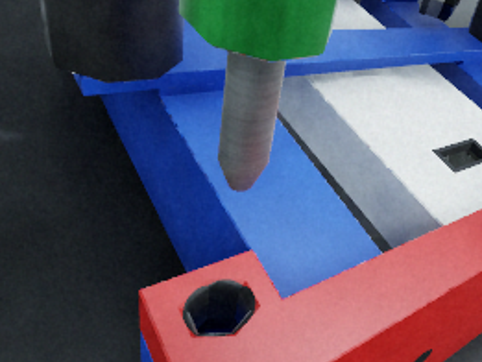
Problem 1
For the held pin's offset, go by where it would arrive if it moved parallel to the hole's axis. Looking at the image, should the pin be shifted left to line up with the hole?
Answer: Yes
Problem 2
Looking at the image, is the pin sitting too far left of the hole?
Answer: No
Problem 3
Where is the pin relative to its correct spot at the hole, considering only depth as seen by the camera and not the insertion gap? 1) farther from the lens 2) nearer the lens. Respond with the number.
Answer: 1
